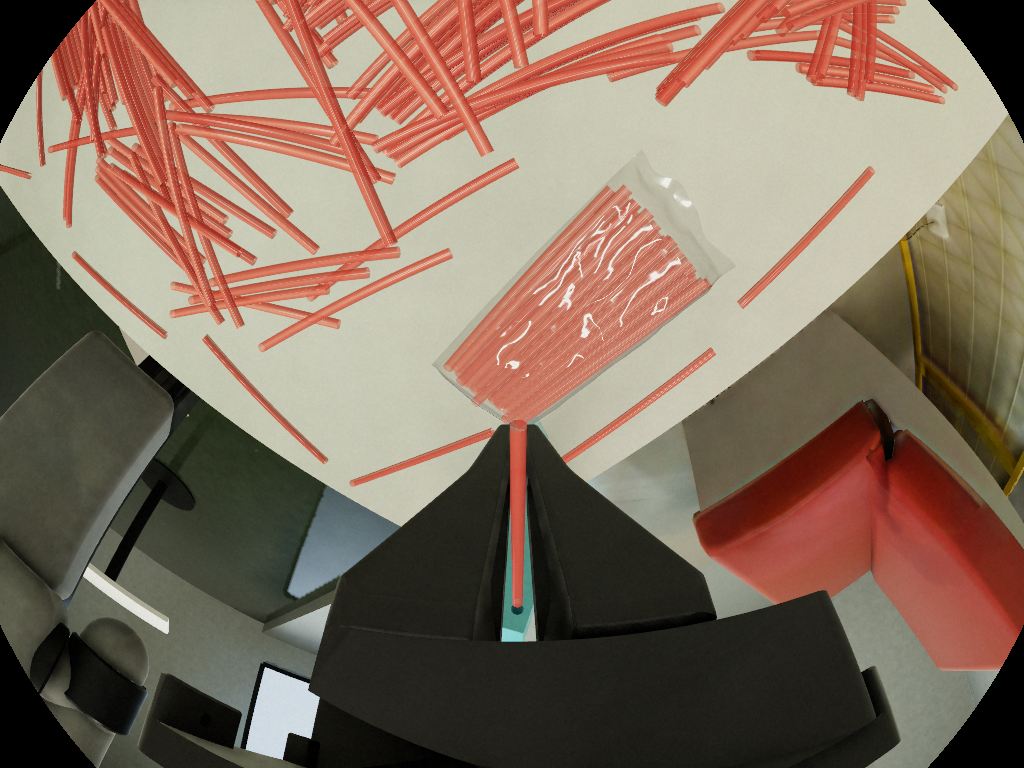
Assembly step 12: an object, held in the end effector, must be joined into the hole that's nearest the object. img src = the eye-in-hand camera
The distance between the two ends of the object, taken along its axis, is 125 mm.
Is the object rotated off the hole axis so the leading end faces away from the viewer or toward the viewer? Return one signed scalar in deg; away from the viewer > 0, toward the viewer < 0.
-1
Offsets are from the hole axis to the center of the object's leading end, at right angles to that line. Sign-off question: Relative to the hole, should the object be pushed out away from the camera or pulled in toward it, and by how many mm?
In toward the camera, 2.4 mm
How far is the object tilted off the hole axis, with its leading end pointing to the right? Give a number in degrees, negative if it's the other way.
1
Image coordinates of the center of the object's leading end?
x=517, y=602
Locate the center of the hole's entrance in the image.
x=517, y=609
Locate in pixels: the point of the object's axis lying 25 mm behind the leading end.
x=517, y=582
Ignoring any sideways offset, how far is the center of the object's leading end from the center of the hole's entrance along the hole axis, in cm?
0.33 cm
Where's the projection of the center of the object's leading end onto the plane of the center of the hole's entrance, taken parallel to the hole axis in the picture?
x=517, y=605
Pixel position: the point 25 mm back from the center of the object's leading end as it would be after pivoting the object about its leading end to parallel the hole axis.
x=518, y=584
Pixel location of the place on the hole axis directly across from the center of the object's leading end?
x=517, y=606
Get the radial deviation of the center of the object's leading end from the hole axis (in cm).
0.24 cm
